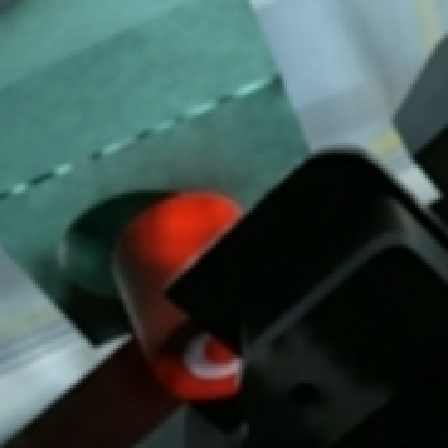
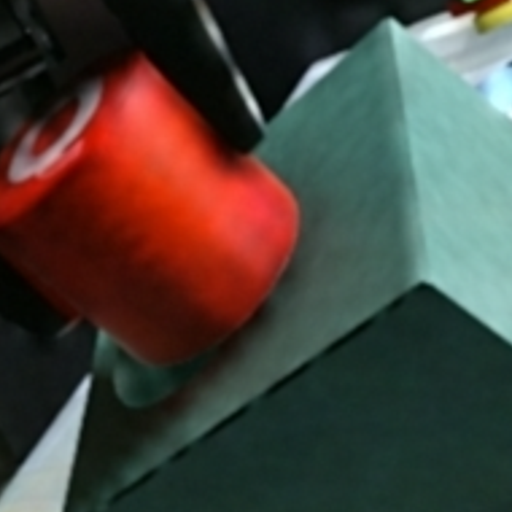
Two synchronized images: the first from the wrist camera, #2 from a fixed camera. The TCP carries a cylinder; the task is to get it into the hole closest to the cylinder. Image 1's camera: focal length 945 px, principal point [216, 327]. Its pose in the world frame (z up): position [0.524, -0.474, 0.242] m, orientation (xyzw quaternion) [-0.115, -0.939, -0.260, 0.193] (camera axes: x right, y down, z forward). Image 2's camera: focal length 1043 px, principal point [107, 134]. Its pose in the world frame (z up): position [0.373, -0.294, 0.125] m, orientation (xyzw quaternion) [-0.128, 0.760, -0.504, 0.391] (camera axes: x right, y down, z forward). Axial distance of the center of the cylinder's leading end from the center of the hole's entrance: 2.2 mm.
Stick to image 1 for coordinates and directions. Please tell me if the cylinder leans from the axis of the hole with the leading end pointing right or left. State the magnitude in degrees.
Left, 7.5°

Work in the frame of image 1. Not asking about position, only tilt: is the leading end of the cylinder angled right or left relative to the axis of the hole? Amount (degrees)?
Left, 7.5°

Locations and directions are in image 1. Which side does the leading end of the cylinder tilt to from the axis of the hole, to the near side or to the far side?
Far side
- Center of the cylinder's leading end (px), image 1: [180, 248]
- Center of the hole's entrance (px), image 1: [138, 247]
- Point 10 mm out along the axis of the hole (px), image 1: [147, 283]
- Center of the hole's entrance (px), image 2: [187, 300]
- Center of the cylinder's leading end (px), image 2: [211, 274]
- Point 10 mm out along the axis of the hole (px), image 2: [130, 261]
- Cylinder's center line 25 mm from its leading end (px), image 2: [77, 152]
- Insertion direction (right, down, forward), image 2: [0.79, 0.57, 0.25]
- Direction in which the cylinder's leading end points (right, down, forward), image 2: [0.70, 0.65, 0.31]
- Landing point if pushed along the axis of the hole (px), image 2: [224, 283]
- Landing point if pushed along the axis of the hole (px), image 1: [178, 240]
